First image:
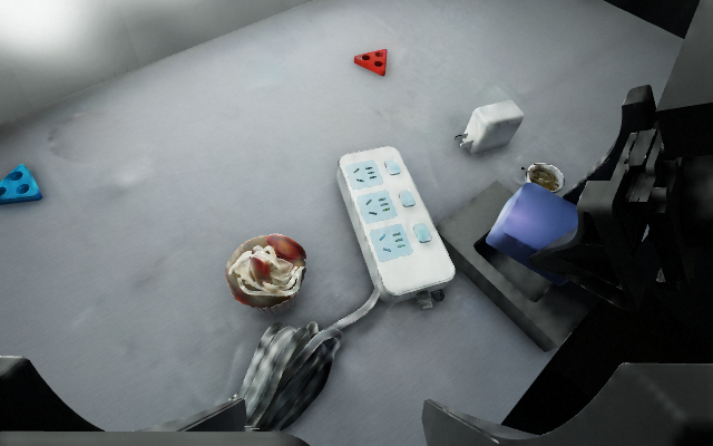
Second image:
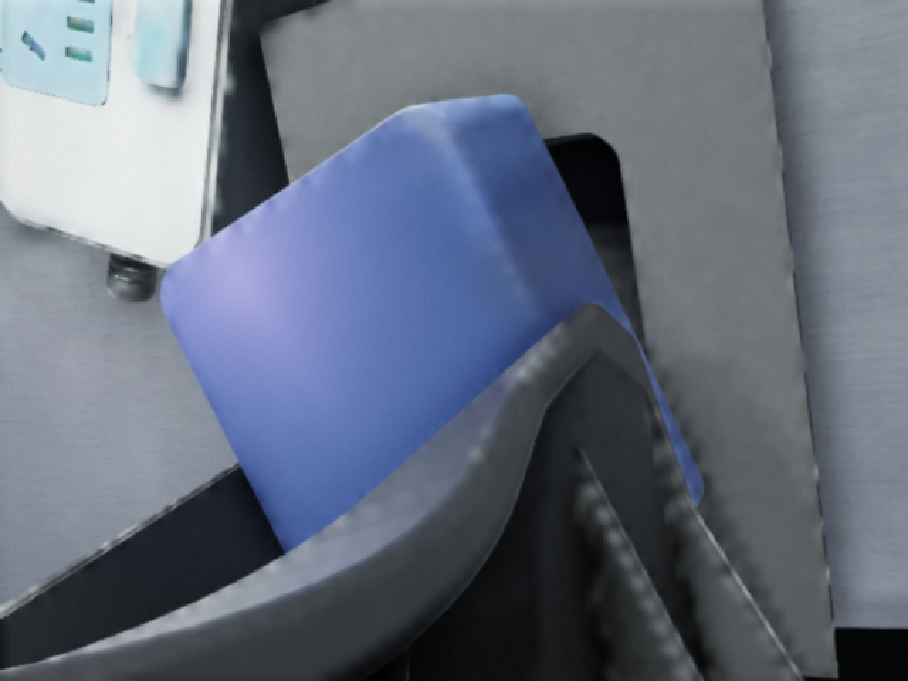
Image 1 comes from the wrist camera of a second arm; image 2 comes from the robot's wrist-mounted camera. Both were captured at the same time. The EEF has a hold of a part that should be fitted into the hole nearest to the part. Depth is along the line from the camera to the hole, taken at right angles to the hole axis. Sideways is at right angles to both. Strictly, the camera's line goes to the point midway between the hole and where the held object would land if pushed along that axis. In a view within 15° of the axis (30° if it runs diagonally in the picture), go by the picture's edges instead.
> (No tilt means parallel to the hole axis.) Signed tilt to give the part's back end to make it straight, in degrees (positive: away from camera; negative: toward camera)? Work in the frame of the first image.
+5°

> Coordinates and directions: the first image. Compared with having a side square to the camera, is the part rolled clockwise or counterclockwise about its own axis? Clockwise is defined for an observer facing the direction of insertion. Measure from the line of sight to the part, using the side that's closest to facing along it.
Counterclockwise

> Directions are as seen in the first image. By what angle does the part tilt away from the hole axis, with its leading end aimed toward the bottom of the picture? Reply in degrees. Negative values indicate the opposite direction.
-4

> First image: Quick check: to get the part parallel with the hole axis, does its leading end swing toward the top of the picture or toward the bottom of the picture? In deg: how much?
4° down

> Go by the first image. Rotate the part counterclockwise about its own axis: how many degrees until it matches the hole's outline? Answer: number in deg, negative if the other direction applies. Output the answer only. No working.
-16

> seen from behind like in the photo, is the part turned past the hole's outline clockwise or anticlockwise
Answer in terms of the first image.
anticlockwise

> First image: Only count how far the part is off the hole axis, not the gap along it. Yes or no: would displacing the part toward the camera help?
Yes

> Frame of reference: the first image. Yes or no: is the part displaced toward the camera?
No
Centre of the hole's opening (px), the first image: (520, 256)
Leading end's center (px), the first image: (533, 240)
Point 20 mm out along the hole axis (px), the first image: (530, 246)
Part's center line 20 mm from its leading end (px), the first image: (544, 231)
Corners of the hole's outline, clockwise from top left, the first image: (470, 246), (508, 214), (570, 266), (534, 304)
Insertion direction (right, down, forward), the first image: [-0.05, 0.51, 0.86]
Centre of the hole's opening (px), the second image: (499, 338)
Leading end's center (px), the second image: (479, 350)
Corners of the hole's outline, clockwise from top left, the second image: (342, 182), (614, 124), (669, 507), (406, 509)
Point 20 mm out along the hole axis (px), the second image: (462, 360)
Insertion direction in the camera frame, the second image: [0.39, -0.21, 0.90]
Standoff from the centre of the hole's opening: 23.3 mm
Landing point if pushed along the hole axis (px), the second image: (520, 325)
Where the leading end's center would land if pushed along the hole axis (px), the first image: (521, 251)
